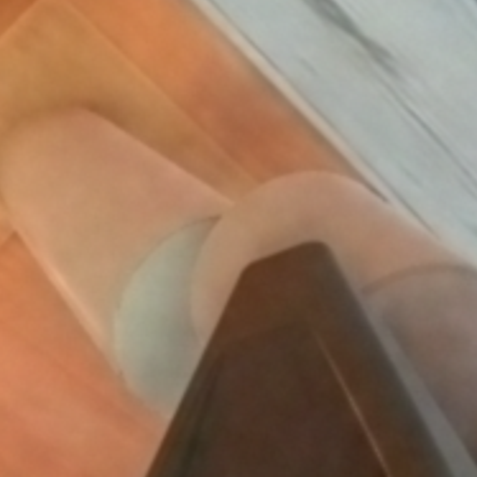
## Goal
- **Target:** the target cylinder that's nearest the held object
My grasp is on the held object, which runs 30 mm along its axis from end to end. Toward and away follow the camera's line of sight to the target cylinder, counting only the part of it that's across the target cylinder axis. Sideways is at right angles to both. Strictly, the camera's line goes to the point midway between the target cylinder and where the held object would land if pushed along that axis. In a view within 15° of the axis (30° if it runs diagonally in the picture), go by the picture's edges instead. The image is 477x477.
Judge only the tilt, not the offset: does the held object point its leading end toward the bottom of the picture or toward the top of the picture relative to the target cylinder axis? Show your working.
Leading end at [299, 279]
10 mm back along its center line: [332, 314]
If it were straight, that would be at [337, 307]
The difference has a component of 8.8 px toward the bottom of the picture
At about 8.65 px/mm, that's 8.8 / 8.65 = 1.0 mm
Its tail end leans asin(1.0 / 10) = 6° that way, so its leading end points toward the top of the picture
Answer: Up

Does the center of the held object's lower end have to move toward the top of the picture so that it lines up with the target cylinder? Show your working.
Leading end at [299, 279], target cylinder at [216, 319]
Gap along the axis ≈ 15.1 mm
Pushed straight on, it lands at [250, 244]
Its miss has a component of 79.1 px toward the top of the picture
Scale that way ≈ 7.34 px/mm
Offset = 79.1 / 7.34 = 10.8 mm
Answer: No
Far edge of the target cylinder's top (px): [285, 374]
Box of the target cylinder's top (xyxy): [113, 215, 310, 423]
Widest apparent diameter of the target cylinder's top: 222 px
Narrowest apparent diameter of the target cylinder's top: 182 px
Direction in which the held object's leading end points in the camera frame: [-0.39, -0.18, 0.90]
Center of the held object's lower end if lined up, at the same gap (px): [261, 362]
